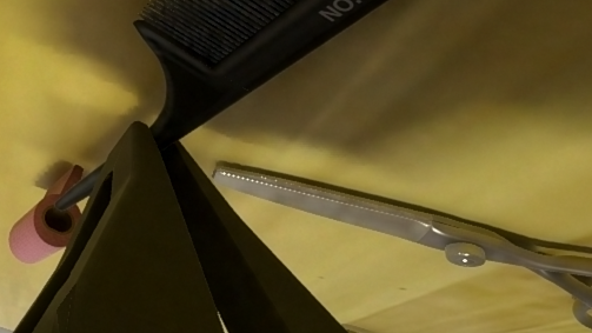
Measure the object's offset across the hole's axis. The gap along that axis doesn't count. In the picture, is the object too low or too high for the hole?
It's too high in the picture.
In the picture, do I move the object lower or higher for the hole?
Move it lower in the picture.
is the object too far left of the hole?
yes
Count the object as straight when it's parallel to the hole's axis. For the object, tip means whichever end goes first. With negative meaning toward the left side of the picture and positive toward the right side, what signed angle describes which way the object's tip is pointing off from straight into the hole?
-4.2°
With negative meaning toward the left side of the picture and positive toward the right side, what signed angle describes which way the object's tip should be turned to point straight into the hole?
+4.2°
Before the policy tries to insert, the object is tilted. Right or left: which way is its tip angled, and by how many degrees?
Left, 4.2 degrees
